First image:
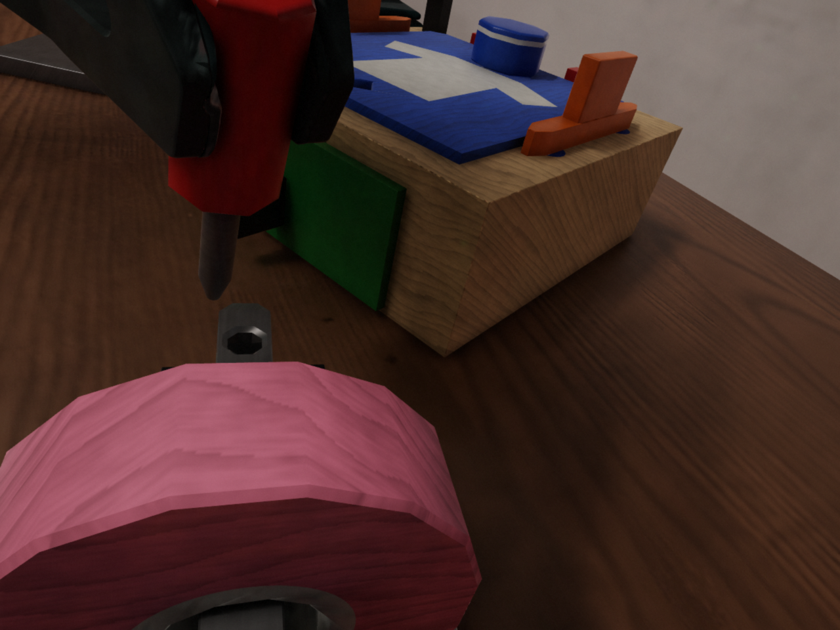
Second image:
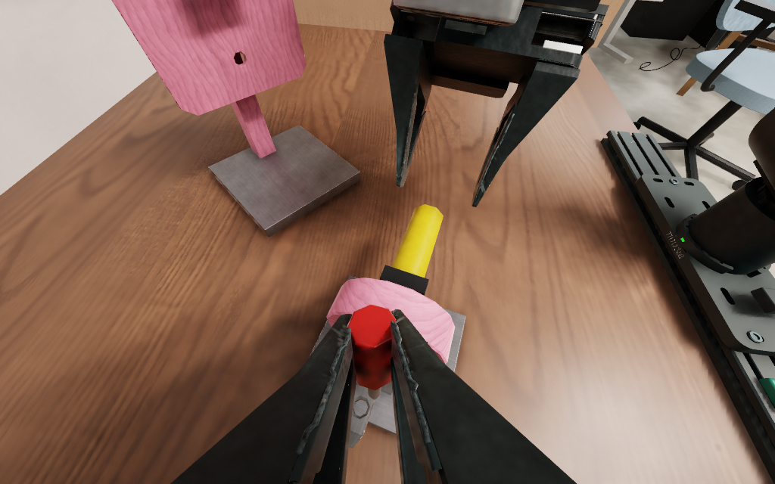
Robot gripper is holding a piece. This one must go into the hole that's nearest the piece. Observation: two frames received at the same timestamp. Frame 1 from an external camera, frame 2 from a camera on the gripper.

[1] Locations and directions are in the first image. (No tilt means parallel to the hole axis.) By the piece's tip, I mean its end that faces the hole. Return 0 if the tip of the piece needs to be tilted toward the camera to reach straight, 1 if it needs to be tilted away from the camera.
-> 0
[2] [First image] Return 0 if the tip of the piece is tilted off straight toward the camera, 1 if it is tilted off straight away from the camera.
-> 1
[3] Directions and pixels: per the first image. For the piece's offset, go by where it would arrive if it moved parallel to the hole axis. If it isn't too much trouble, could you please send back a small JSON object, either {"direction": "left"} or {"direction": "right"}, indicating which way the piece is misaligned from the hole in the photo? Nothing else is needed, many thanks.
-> {"direction": "left"}
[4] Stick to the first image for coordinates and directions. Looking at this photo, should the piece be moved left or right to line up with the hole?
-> It should be moved right.
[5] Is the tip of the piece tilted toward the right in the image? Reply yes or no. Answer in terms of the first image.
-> no
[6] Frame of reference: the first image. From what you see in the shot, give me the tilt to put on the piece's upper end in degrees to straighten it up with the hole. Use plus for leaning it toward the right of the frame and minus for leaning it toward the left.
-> -5.2°
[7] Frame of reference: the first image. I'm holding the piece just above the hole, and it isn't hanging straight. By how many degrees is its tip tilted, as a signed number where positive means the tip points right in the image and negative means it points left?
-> -5.2°
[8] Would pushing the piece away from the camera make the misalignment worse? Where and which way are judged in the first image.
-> No
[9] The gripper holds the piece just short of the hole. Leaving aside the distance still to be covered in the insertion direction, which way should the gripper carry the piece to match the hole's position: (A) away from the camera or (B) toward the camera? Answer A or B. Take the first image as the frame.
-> A
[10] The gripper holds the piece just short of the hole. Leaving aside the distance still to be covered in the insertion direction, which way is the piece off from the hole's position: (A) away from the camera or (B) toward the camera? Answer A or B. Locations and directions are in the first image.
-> B
